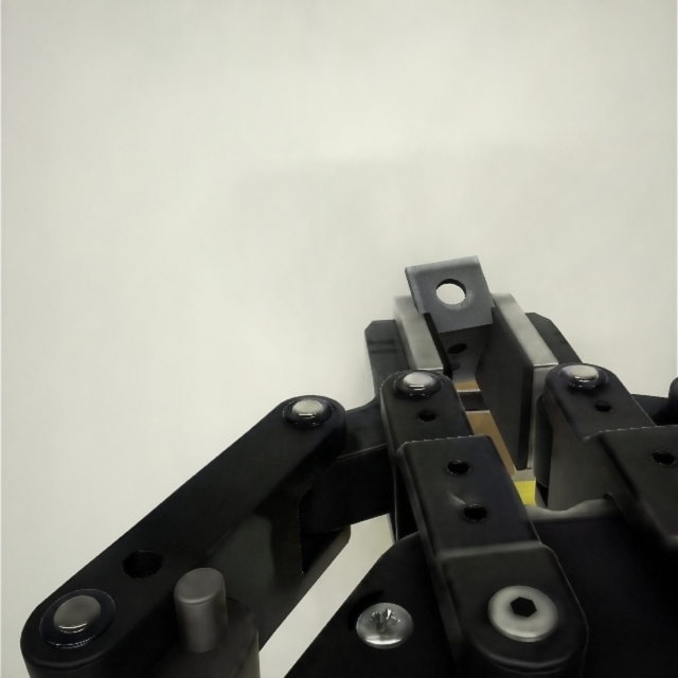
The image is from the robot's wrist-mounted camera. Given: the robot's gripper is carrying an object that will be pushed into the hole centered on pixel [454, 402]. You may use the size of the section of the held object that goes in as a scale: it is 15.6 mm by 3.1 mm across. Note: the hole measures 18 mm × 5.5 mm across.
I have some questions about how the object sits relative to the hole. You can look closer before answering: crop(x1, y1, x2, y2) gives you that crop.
crop(350, 310, 540, 500)
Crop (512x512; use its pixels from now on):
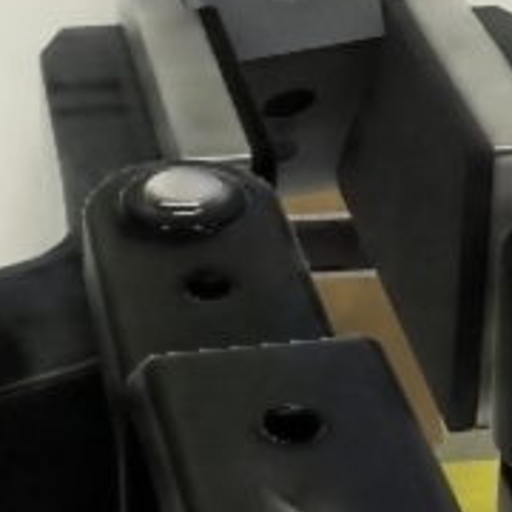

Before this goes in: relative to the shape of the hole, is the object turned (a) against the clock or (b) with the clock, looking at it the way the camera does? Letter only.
a

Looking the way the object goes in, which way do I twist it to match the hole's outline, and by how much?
Clockwise, 9°

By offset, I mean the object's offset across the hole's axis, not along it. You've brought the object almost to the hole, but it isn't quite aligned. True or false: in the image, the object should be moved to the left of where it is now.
False

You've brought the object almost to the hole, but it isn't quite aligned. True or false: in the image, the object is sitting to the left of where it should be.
True

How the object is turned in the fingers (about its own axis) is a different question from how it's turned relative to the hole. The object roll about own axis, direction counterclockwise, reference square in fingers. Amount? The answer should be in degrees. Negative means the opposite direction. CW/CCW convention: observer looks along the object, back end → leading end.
8

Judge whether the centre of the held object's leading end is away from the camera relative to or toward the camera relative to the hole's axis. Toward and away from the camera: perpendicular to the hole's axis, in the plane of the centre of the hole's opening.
toward

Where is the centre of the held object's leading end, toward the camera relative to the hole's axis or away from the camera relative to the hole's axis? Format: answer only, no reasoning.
toward

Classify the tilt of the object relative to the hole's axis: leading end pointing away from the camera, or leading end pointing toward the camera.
toward

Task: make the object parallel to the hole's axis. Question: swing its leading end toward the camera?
no

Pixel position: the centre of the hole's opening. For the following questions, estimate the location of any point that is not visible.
(281, 247)

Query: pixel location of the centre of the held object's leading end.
(254, 187)

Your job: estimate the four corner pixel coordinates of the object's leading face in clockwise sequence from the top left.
(162, 188), (336, 155), (346, 187), (171, 220)

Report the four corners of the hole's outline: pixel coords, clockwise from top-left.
(188, 225), (367, 217), (374, 270), (193, 278)

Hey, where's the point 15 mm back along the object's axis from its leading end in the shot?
(278, 105)

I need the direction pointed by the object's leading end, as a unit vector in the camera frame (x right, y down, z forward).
[-0.01, 0.48, 0.88]

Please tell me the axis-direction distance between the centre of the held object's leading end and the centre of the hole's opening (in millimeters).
29.7

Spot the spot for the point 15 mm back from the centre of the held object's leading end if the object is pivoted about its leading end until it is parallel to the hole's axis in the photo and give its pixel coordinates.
(273, 123)

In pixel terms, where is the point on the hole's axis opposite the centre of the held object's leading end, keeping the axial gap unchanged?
(318, 140)

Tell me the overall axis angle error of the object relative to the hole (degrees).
6
